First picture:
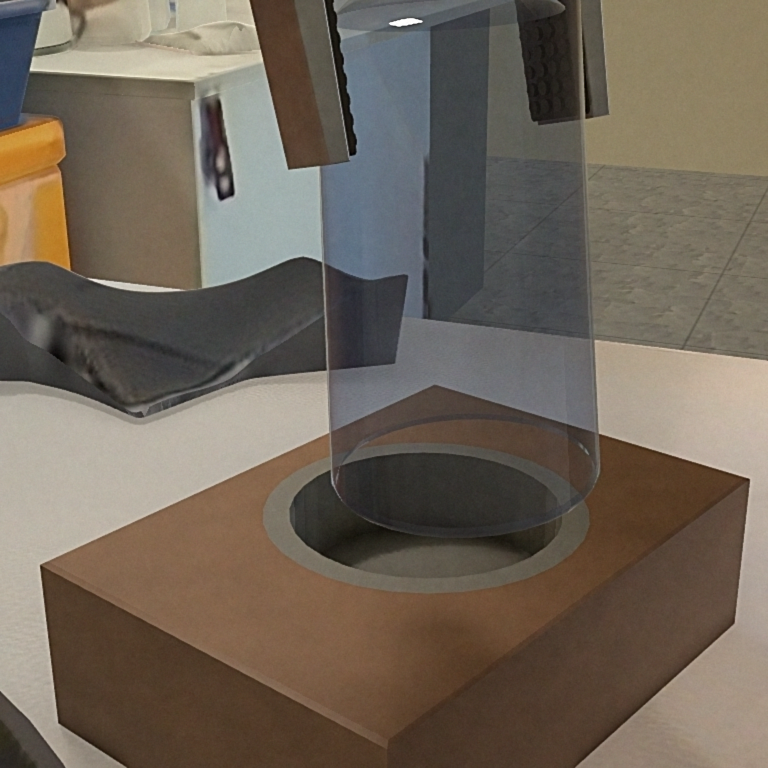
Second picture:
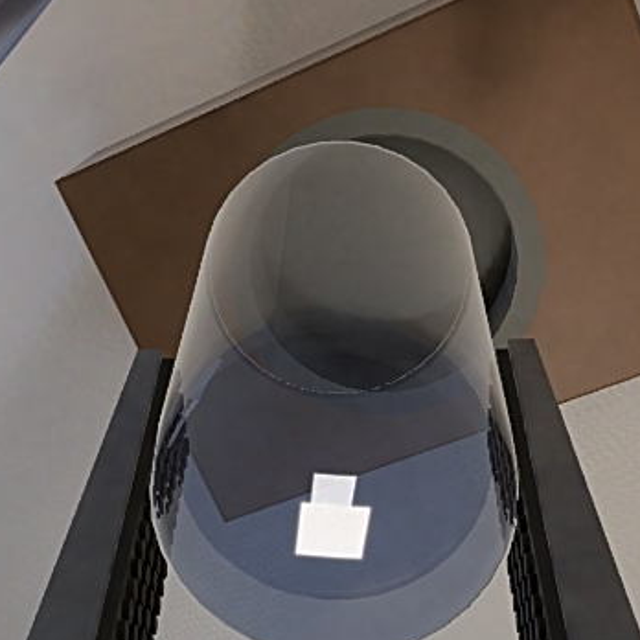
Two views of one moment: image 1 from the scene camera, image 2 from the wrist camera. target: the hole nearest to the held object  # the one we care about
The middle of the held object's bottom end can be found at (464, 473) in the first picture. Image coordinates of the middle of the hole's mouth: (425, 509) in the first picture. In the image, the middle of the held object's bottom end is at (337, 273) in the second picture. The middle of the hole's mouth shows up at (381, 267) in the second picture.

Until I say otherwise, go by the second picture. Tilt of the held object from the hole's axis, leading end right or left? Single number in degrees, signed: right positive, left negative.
-3
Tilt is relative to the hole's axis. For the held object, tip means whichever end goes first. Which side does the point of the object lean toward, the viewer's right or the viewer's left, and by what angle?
The viewer's left, 3°
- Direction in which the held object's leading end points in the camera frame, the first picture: [0.06, 0.92, 0.39]
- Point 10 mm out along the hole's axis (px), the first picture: (425, 470)
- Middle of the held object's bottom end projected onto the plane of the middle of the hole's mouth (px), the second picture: (339, 264)
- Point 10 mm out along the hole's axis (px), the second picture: (380, 279)
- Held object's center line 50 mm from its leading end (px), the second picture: (335, 343)
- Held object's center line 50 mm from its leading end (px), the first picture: (456, 270)
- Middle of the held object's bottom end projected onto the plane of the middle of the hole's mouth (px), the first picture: (464, 501)
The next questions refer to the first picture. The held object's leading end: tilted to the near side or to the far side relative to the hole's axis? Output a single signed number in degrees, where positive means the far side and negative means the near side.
1
